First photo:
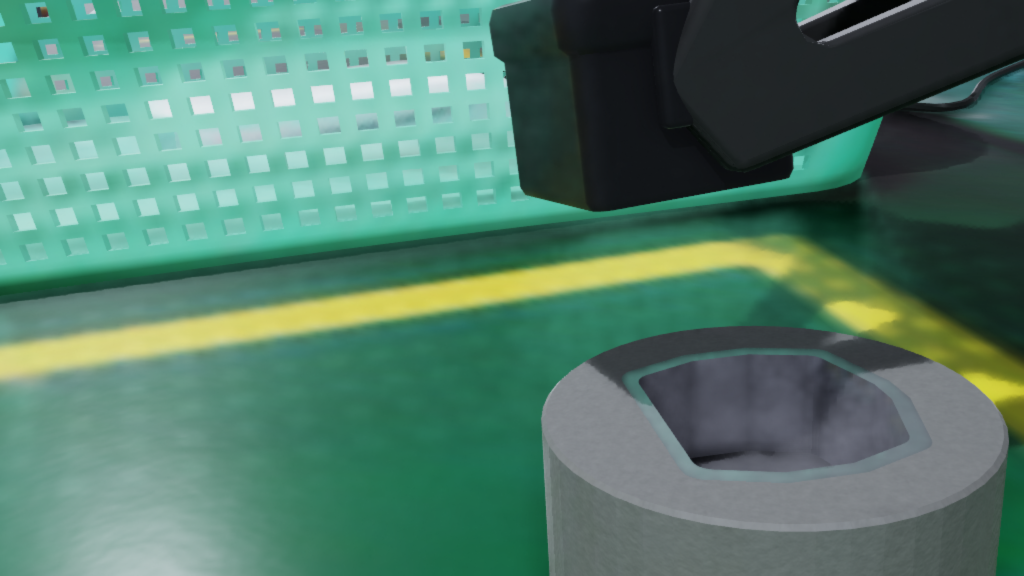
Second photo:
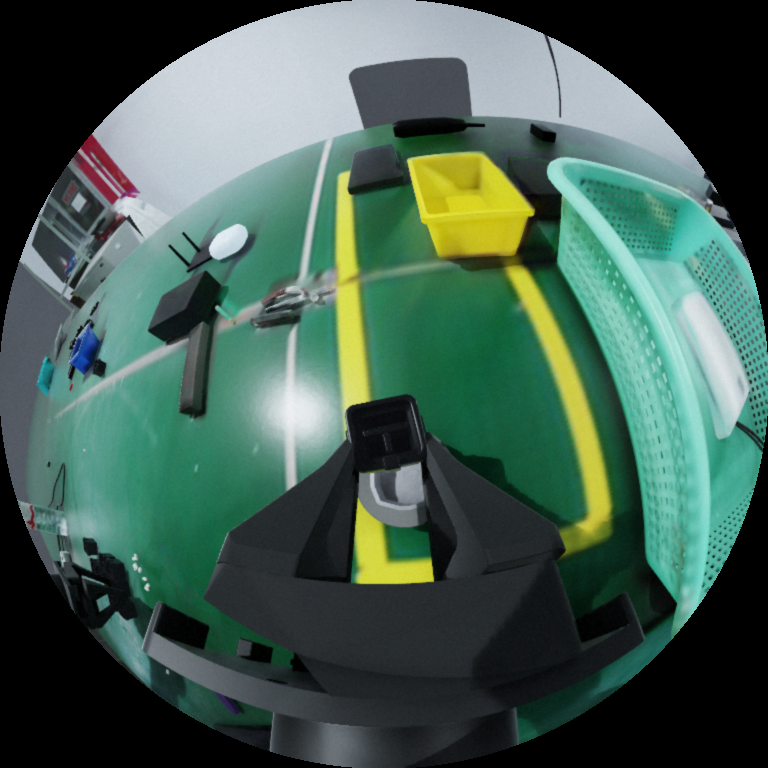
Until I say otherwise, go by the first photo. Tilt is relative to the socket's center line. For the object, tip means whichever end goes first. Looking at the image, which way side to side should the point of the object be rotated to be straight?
Left
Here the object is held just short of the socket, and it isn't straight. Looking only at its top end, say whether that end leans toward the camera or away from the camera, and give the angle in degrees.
Away from the camera, 6°
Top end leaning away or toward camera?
away
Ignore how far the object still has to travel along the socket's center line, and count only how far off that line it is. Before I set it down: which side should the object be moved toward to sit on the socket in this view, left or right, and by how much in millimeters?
Right, 15 millimeters
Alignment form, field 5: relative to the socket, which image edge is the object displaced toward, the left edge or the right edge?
Left edge
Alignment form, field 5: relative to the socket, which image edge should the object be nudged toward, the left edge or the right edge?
Right edge
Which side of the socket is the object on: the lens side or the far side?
the lens side
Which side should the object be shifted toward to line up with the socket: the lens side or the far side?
the far side
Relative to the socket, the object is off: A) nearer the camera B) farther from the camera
A
